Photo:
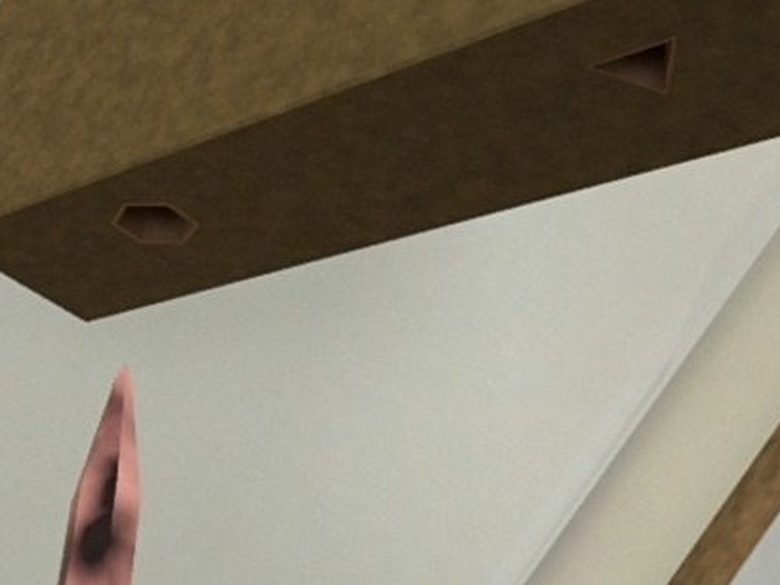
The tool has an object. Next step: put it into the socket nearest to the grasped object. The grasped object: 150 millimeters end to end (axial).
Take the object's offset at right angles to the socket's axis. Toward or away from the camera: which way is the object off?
Toward the camera
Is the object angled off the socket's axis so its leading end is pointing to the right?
No
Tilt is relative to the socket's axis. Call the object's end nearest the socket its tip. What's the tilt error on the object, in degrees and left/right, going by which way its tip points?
2° left
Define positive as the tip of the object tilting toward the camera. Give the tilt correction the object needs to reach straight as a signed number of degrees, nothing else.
22
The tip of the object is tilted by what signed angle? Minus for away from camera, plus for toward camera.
-22°
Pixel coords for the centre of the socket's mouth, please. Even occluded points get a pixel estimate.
(154, 223)
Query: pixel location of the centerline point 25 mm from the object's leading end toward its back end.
(99, 542)
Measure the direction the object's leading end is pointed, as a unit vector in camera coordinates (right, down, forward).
[0.11, -0.72, 0.69]
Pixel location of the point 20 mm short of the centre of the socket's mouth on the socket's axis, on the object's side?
(125, 380)
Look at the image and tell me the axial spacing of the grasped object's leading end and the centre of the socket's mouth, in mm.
18.7 mm
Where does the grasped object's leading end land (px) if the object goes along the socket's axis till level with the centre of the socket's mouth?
(153, 214)
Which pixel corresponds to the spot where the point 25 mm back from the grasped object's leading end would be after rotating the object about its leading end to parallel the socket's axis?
(84, 581)
